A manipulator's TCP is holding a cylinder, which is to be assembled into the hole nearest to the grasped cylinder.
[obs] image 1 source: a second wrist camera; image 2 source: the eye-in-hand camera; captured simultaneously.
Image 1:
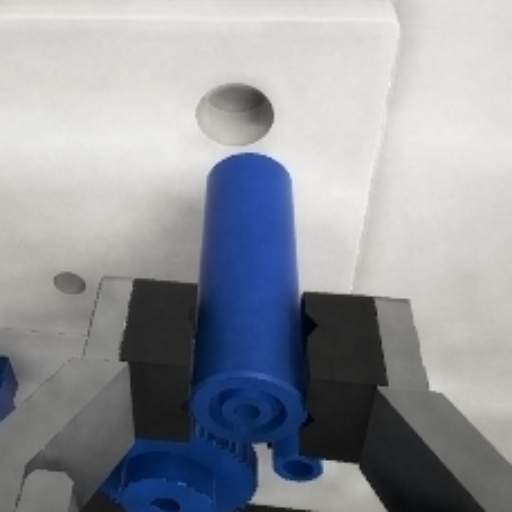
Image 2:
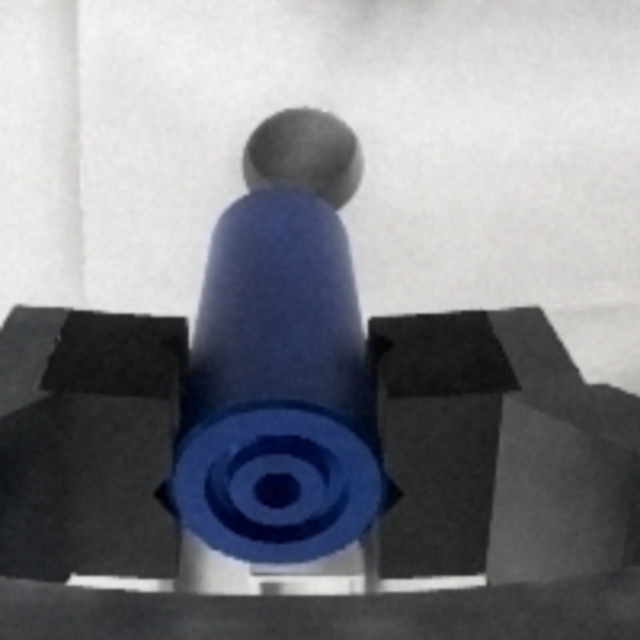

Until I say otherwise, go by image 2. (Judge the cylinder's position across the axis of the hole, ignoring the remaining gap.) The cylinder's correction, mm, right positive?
3.5 mm

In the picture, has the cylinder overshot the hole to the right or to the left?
It has overshot to the left.

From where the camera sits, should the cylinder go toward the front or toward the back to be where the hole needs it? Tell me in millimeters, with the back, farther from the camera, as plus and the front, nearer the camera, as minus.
-2.5 mm

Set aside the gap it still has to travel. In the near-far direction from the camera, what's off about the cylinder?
It's too far from the camera.
